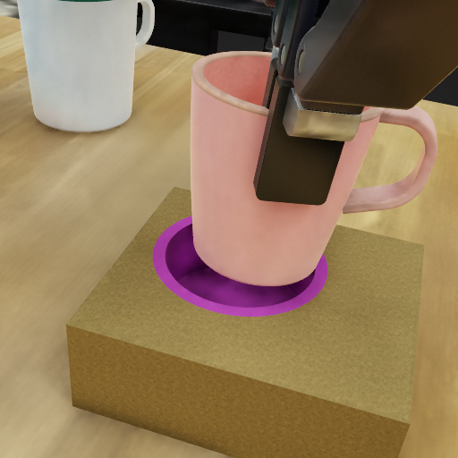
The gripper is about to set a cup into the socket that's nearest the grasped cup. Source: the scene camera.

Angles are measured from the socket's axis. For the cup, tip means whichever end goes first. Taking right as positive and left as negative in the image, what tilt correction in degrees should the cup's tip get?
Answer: 3°
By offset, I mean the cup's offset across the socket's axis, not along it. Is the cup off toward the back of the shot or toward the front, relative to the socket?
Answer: Toward the front
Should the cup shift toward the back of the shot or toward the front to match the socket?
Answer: Toward the back
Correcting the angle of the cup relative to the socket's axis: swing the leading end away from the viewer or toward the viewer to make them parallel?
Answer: away
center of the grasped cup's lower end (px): (255, 250)
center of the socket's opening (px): (240, 257)
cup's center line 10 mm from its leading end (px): (259, 228)
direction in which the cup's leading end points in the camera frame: [-0.14, 0.85, 0.51]
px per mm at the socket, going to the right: 2.6
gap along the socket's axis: 5.6 mm
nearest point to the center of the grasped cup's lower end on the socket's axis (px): (242, 245)
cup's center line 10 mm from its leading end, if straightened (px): (258, 228)
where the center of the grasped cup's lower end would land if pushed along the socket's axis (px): (253, 262)
